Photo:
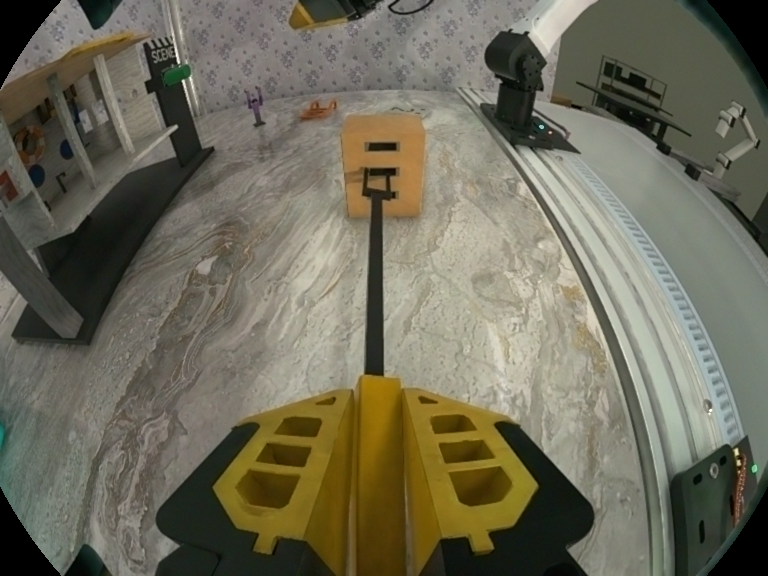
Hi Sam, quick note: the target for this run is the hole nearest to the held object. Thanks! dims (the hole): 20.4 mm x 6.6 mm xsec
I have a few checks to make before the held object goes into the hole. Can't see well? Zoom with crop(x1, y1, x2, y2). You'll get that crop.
crop(320, 150, 420, 250)
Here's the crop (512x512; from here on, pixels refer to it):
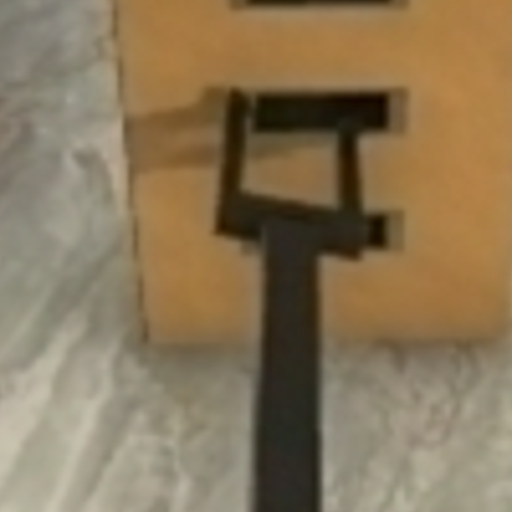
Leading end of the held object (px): [293, 115]
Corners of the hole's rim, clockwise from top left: [249, 94], [390, 92], [390, 131], [251, 133]
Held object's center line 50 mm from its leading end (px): [289, 299]
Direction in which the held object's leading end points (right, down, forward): [-0.01, -0.75, 0.66]
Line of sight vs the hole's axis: 27°
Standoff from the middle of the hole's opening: 0 mm
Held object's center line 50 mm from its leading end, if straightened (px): [289, 303]
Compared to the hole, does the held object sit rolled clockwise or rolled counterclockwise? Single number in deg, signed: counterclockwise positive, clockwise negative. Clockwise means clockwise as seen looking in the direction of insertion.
-13
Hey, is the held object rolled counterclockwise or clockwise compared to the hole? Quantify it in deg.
Clockwise, 13°
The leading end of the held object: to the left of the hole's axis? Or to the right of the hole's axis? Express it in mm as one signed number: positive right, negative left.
-4
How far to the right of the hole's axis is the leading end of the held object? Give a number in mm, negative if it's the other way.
-4
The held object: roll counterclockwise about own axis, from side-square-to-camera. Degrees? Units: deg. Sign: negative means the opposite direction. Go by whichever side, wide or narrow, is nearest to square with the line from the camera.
-11
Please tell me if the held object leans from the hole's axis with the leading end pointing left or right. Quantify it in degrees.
0°
